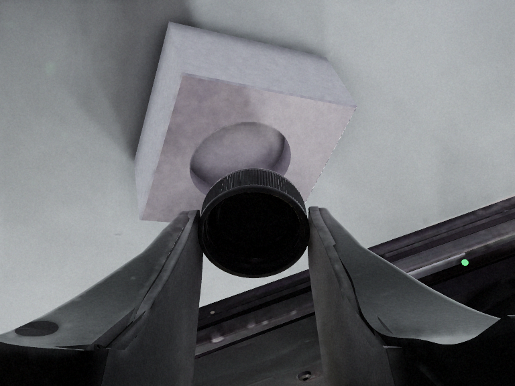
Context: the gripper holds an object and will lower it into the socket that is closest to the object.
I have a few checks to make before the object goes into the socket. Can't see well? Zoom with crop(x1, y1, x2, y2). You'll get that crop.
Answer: crop(130, 80, 320, 270)
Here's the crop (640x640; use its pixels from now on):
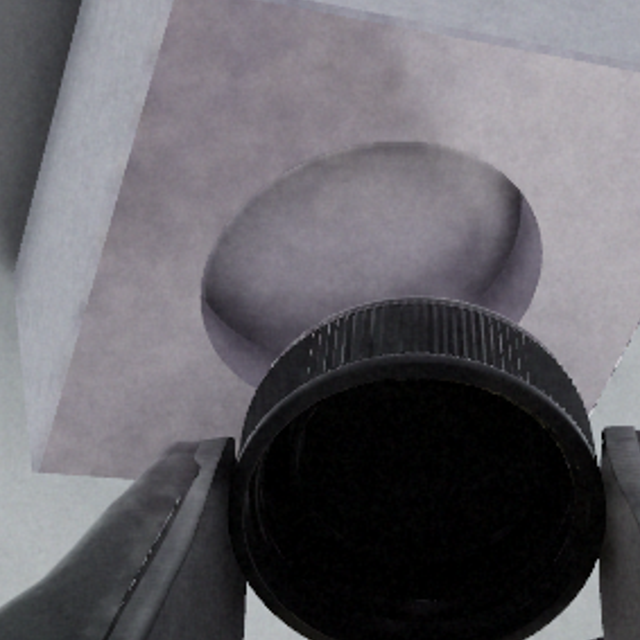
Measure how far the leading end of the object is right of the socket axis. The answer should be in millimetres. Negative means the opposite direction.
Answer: -0.5
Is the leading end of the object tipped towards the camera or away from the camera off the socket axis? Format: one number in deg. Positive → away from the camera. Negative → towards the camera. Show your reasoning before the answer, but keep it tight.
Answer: If it were straight, the object would be seen about 47° from end-on
It's seen about 33° from end-on
Its tail end leans 47 - 33 = 14° towards the camera, so its leading end points away from the camera
=> 14
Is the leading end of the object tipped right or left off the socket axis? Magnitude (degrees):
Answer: right, 10°
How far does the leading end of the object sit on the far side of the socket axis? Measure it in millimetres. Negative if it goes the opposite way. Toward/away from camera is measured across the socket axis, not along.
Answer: 1.5
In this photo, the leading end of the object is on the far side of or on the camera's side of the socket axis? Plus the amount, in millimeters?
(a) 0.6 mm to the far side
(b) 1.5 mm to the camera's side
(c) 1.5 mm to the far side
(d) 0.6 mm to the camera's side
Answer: c
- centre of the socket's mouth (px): (374, 284)
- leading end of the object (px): (417, 438)
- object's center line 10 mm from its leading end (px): (417, 505)
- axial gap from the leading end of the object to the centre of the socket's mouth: 18.7 mm
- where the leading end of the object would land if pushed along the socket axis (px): (372, 297)
